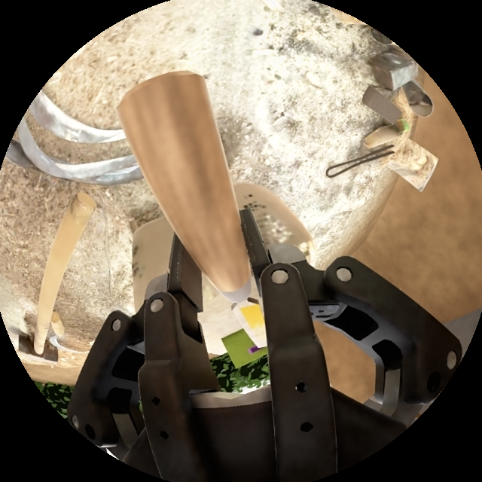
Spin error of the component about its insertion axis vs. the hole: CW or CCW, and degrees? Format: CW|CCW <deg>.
CW 16
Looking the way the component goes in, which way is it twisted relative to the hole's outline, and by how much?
Clockwise, 16°
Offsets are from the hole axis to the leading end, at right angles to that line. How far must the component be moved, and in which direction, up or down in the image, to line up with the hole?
3.7 mm down
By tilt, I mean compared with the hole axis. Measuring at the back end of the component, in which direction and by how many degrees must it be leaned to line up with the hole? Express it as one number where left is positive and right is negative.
-3°
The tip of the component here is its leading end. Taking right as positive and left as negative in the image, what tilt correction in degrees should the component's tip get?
-3°
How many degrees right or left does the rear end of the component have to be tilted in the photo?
3° right.
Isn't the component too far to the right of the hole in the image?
Yes
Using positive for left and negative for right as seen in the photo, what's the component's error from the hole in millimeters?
-12.5 mm
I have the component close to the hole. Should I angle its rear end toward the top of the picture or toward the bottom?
Bottom
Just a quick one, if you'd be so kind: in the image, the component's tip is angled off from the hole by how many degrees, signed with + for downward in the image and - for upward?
+10°
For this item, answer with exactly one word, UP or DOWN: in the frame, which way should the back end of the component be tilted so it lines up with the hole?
DOWN
